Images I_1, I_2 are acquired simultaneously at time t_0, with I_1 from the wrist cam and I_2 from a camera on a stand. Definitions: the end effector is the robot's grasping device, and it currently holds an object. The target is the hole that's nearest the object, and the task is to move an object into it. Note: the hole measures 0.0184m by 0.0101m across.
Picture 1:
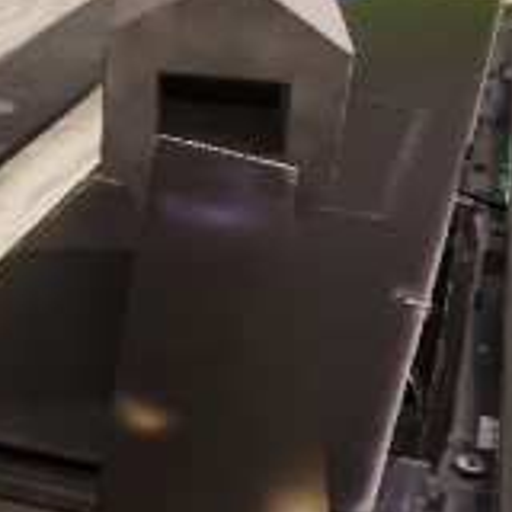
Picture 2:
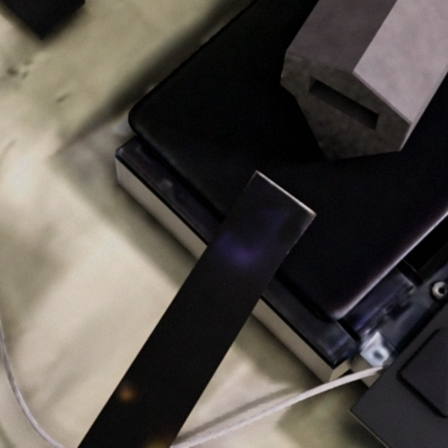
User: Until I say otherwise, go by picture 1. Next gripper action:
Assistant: Roll the object 7.7° counterclockwise, as seen from its back end. Then slide it straight in.
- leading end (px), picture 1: [221, 184]
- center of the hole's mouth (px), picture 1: [222, 114]
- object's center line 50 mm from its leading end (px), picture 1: [212, 428]
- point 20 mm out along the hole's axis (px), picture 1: [222, 167]
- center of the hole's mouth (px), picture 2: [343, 103]
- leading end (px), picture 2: [285, 194]
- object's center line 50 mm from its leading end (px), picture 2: [164, 385]
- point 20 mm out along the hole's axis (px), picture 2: [299, 173]
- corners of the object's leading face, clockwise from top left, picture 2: [256, 170], [320, 211], [313, 219], [250, 178]
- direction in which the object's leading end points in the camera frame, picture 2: [0.51, -0.79, 0.34]
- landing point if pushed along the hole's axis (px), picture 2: [342, 102]
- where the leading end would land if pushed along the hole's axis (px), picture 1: [221, 112]

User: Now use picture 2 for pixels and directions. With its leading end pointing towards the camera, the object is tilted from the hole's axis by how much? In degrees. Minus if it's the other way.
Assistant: +1.5

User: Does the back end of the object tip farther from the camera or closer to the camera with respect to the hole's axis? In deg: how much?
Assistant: farther, 1.5°
